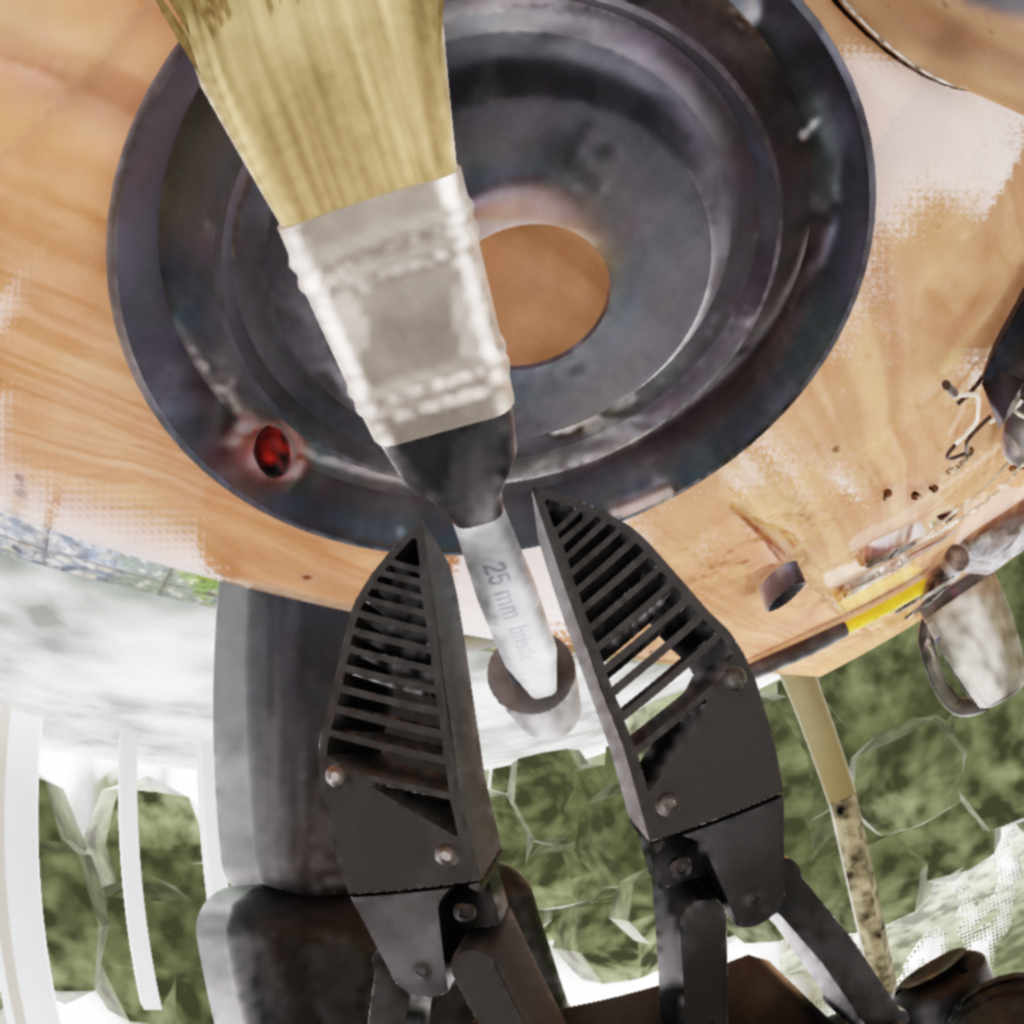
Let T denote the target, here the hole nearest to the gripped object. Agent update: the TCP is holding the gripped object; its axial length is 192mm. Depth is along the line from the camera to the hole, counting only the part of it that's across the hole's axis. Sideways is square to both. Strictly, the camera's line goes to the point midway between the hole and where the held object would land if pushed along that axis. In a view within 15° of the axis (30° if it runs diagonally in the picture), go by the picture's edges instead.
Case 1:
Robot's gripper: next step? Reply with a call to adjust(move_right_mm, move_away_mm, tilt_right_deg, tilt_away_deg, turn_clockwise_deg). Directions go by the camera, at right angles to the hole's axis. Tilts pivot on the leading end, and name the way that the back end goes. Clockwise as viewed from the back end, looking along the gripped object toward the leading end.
adjust(-1.3, 8.4, -1, -6, 0)
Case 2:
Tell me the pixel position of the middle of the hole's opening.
(530, 671)
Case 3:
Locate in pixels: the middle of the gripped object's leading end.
(542, 688)
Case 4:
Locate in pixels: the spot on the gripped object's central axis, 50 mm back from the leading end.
(517, 622)
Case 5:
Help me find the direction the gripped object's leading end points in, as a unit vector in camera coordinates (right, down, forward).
[0.17, 0.62, 0.76]
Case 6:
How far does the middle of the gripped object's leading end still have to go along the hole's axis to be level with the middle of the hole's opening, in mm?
3.4 mm
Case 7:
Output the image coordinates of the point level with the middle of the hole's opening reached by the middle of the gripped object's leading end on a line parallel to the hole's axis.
(543, 691)
